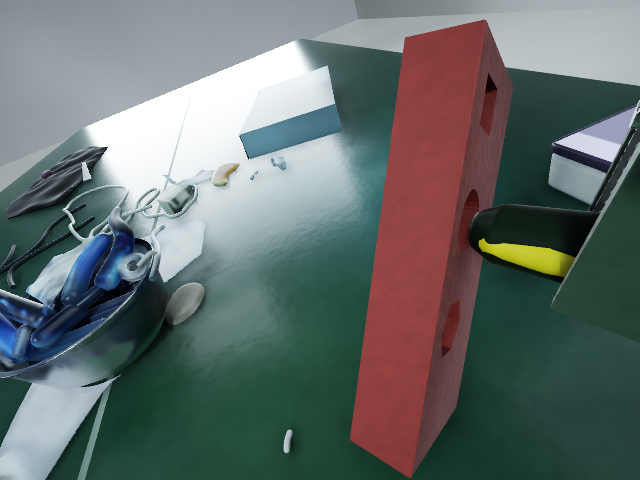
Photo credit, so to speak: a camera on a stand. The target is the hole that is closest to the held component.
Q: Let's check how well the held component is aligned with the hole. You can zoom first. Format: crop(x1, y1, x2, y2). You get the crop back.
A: crop(420, 160, 580, 320)
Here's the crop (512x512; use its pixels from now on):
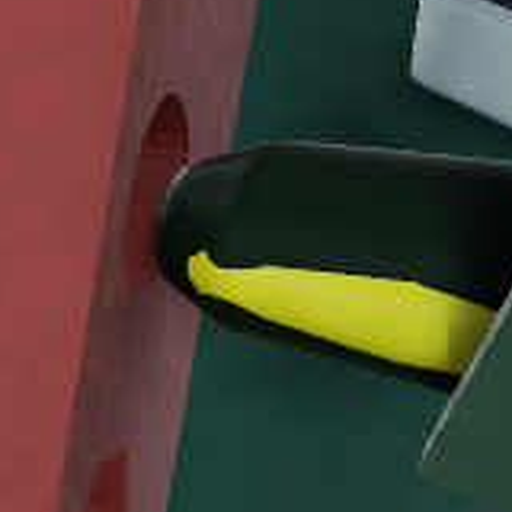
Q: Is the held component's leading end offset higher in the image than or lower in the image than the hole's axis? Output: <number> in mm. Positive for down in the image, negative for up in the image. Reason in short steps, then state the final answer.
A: Leading end at (165, 219), hole at (157, 197)
Gap along the axis ≈ 1.1 mm
Pushed straight in, it lands at (156, 218)
Its miss has a component of 20.6 px down in the image
Scale that way ≈ 8.11 px/mm
Offset = 20.6 / 8.11 = 2.5 mm
Final answer: 2.5
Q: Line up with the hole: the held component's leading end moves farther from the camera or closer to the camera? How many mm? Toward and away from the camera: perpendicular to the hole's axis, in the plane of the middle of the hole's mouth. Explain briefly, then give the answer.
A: Leading end at (165, 219), hole at (157, 197)
Gap along the axis ≈ 1.1 mm
Pushed straight in, it lands at (156, 218)
Its miss has a component of 2.7 px farther from the camera
Scale that way ≈ 1.98 px/mm
Offset = 2.7 / 1.98 = 1.4 mm
Final answer: Closer, 1.4 mm
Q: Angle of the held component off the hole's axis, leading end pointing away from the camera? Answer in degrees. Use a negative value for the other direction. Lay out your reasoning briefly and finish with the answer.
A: If it were straight, the held component would be seen about 78° from end-on
It's seen about 72° from end-on
Its rear end leans 78 - 72 = 6° closer to the camera, so its leading end points farther from the camera
Final answer: 6
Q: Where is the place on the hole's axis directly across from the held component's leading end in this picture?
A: (166, 198)
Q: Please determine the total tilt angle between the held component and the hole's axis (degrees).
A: 6°
